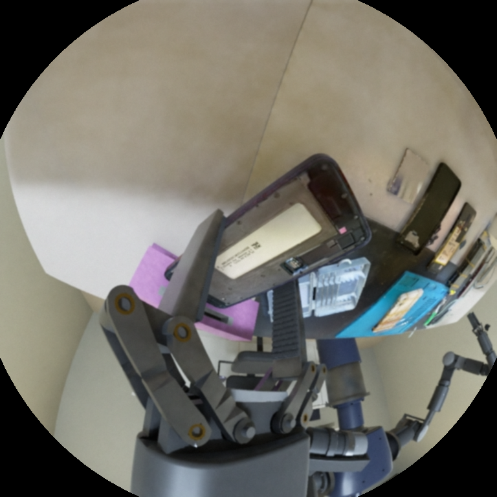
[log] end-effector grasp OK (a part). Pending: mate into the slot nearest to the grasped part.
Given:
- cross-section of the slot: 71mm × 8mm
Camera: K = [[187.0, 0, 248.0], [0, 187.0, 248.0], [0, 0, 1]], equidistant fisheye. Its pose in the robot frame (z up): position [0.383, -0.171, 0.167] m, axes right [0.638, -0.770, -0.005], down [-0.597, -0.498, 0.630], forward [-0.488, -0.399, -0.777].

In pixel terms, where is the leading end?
(193, 292)
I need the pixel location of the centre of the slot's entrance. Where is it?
(198, 307)
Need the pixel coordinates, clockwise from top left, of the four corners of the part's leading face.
(166, 272), (219, 302), (218, 309), (164, 279)
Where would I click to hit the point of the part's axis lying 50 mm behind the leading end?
(229, 272)
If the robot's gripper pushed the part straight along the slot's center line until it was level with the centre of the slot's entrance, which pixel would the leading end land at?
(190, 293)
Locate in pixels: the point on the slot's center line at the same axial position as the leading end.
(201, 307)
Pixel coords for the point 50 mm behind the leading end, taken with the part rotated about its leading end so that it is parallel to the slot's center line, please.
(219, 280)
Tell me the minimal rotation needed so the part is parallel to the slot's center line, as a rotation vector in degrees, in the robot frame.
[-3, -12, 8]
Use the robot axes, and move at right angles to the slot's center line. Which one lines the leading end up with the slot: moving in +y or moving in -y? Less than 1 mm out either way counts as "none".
-y
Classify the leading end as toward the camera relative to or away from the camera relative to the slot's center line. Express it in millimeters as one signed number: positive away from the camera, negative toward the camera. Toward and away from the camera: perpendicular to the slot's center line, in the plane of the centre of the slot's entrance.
-2
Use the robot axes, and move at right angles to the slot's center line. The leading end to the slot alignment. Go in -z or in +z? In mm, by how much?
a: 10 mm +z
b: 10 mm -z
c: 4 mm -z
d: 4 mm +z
a
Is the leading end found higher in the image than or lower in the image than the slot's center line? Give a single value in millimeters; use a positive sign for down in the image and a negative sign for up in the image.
-15
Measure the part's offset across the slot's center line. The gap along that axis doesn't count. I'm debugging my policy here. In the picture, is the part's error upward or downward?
Upward
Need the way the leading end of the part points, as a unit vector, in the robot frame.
[-0.98, 0.14, -0.11]
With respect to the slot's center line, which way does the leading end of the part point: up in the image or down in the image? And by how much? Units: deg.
Down, 3 degrees
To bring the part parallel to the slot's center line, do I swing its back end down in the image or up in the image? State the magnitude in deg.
Down, 3 degrees
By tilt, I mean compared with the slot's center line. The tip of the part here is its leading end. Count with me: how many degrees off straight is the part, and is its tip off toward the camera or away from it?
14 degrees, toward the camera.
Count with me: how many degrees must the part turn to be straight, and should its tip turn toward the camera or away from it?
14 degrees, away from the camera.
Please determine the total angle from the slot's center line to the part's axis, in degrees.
15 degrees
